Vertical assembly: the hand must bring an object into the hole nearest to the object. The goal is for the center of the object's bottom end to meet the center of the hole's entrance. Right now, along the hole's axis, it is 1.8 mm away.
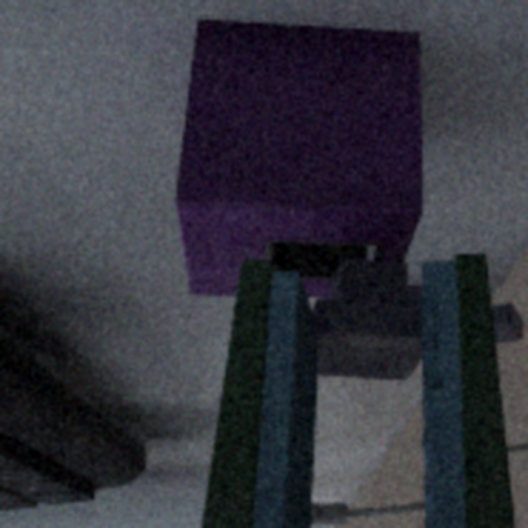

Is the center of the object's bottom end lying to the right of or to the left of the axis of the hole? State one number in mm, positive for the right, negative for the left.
6.3
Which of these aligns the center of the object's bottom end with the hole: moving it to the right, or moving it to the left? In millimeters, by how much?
6.3 mm left
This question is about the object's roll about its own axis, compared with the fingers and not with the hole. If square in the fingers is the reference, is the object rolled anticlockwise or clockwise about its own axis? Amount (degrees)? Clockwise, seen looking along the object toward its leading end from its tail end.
15° clockwise
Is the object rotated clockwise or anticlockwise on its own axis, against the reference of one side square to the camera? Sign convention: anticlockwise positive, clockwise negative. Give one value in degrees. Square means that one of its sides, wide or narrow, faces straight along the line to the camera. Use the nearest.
-11
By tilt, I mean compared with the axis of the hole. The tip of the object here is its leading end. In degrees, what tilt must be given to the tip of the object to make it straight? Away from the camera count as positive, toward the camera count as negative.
-6°
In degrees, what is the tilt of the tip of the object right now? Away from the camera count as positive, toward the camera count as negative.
+6°
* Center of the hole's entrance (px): (322, 261)
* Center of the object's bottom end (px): (368, 274)
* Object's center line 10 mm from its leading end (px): (366, 347)
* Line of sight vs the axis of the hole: 71°
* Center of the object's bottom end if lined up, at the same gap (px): (321, 274)
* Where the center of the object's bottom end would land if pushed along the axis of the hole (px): (368, 261)
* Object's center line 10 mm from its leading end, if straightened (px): (367, 350)
